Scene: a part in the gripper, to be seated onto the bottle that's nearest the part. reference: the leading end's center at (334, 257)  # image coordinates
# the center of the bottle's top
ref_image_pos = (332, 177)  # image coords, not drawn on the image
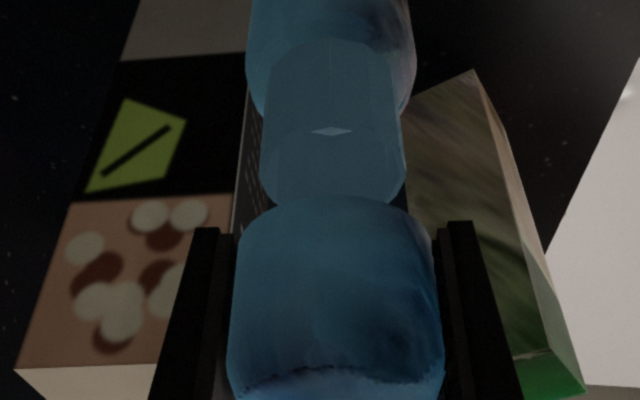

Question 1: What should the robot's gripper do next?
It's lined up and straight, so push it straight on.
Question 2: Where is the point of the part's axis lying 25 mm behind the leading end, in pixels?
(335, 376)
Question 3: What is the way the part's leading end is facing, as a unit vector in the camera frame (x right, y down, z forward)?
[0.01, -0.77, 0.64]
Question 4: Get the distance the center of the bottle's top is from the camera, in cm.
13.6 cm
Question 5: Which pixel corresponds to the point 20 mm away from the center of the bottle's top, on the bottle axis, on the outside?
(333, 251)
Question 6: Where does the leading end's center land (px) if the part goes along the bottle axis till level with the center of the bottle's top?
(333, 177)
